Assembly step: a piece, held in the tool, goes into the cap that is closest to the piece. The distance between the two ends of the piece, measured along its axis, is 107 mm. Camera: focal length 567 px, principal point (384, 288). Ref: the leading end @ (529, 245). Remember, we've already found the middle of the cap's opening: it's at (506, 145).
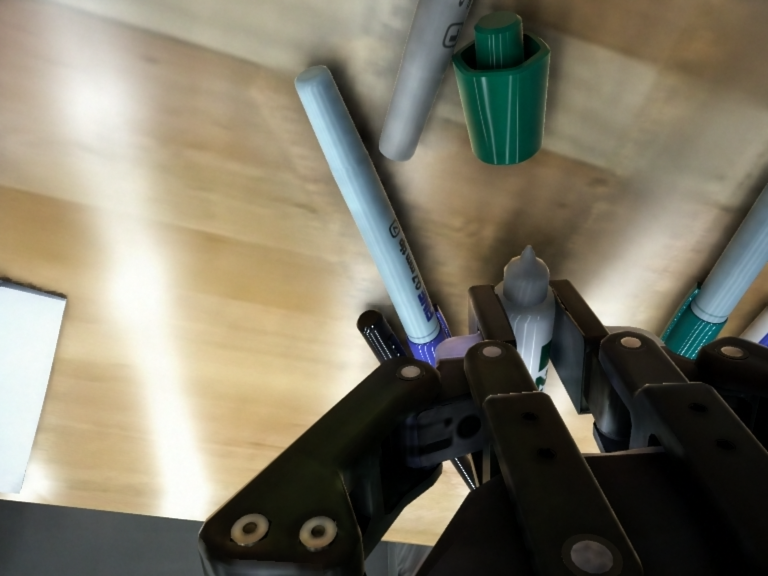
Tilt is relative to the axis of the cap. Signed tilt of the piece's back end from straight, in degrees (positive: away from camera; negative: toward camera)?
-11°
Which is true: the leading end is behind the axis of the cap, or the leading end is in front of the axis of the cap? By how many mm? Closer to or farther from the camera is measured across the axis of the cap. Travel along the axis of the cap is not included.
In front, 2 mm
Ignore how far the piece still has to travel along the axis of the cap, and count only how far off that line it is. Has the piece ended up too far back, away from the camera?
No
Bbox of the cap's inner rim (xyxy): [475, 128, 538, 163]
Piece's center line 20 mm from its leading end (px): (522, 307)
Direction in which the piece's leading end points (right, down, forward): [-0.06, -0.81, -0.59]
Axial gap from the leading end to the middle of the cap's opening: 29 mm
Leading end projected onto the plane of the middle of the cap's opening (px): (526, 149)
